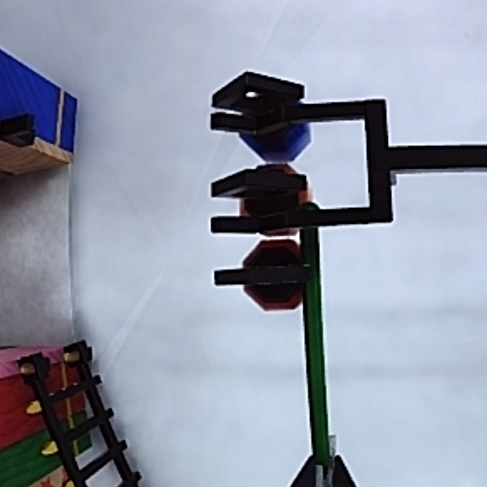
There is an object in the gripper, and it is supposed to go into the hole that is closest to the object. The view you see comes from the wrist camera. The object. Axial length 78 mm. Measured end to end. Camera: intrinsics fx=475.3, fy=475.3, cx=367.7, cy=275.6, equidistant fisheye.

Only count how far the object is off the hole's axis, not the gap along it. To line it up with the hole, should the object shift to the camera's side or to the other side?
the camera's side
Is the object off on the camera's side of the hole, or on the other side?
the other side
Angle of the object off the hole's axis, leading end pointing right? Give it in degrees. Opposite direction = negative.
0.4
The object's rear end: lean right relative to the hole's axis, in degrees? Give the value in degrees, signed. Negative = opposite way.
-0.4
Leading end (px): [308, 201]
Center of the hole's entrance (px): [258, 193]
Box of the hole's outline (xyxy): [228, 188, 289, 197]
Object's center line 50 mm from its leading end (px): [319, 426]
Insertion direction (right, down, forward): [-0.05, -1.00, -0.02]
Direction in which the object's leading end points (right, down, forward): [-0.03, -1.00, -0.08]
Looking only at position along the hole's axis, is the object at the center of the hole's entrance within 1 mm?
Yes
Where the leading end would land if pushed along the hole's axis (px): [308, 198]
